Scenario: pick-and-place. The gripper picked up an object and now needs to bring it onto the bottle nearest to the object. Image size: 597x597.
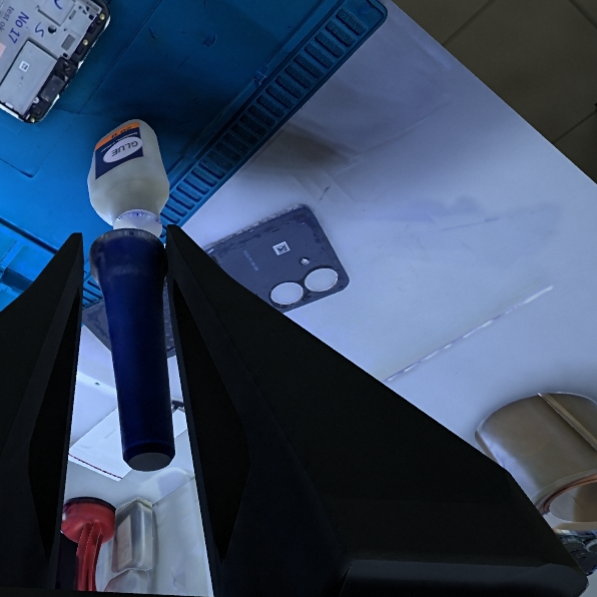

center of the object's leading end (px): (127, 253)
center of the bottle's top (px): (137, 228)
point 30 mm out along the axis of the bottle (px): (143, 294)
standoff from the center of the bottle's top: 23.9 mm
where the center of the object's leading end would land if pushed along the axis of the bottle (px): (125, 206)

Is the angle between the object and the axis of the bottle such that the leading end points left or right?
left

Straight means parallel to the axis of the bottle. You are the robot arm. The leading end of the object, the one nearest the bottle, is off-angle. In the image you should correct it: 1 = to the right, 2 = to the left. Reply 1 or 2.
1

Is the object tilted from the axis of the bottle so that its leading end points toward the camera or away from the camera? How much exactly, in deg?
toward, 6 degrees

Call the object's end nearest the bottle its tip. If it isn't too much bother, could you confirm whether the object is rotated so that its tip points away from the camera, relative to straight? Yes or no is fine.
No

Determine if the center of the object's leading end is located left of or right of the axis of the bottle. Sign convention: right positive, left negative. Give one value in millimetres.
-3.9

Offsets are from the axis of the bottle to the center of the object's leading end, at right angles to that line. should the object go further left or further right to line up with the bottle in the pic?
further right

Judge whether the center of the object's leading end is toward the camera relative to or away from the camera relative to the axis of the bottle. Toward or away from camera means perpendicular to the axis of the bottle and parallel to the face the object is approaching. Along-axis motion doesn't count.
toward

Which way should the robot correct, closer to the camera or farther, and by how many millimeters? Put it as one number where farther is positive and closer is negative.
+10.0 mm
